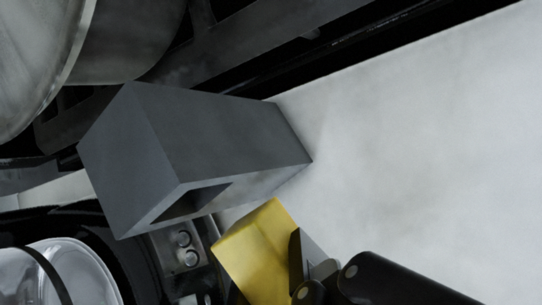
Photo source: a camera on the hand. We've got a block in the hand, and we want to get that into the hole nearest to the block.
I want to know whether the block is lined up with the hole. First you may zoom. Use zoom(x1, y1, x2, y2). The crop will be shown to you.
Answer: zoom(80, 45, 340, 305)
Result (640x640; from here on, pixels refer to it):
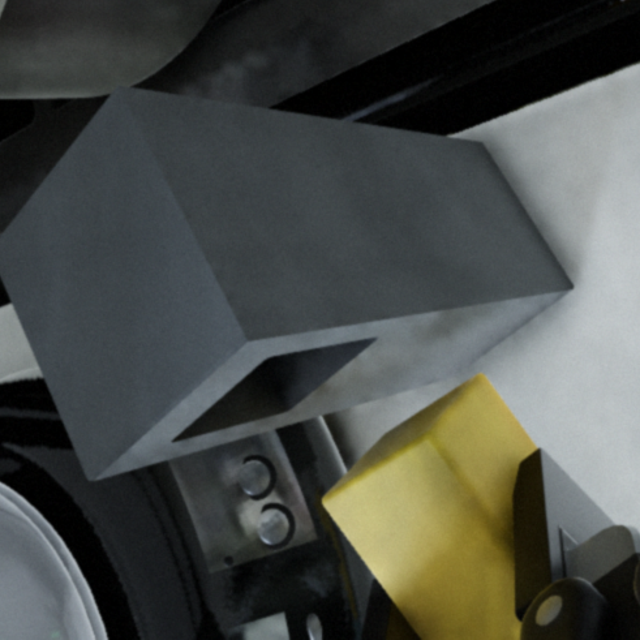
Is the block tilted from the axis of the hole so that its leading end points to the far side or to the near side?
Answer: Near side
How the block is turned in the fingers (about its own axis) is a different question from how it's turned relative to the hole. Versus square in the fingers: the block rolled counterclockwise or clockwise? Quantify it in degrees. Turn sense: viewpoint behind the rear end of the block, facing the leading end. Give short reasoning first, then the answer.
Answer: Across its leading end, its midline runs from (352, 464) to (458, 397)
Square in the fingers, that would run from (347, 471) to (462, 392)
So it's rolled about 12° counterclockwise
Answer: Counterclockwise, 12 degrees
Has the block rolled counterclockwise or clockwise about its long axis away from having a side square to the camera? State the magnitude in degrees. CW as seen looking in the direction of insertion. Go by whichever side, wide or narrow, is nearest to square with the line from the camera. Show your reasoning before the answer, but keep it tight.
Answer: Across its leading end, its midline runs from (352, 464) to (458, 397)
Square to the camera, that would run from (342, 478) to (463, 387)
So it's rolled about 35° counterclockwise
Answer: Counterclockwise, 35 degrees
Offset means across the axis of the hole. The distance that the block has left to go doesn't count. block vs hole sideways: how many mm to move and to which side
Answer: 15.1 mm, left
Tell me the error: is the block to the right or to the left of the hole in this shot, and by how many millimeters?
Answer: To the right, 15.1 millimeters
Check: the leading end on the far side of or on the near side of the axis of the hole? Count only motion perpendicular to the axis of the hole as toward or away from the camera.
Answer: Far side
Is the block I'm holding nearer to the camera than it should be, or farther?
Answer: It's farther than it should be.
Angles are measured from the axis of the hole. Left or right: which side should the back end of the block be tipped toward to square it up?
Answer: Left
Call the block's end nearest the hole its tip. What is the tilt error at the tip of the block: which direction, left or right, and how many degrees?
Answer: Left, 8°
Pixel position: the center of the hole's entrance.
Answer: (279, 387)
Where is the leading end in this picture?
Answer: (403, 432)
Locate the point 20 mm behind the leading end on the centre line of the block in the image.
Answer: (469, 523)
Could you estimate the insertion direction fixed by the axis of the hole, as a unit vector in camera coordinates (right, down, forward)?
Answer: [-0.50, -0.83, 0.26]
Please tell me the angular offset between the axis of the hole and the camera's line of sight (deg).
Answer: 76 degrees
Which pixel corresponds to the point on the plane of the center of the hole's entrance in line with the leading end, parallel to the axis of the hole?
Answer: (363, 358)
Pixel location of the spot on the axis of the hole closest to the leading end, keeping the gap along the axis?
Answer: (320, 469)
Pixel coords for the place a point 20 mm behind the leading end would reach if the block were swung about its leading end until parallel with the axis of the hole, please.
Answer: (459, 534)
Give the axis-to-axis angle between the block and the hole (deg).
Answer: 17 degrees
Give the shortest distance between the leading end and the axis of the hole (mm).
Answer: 18.1 mm
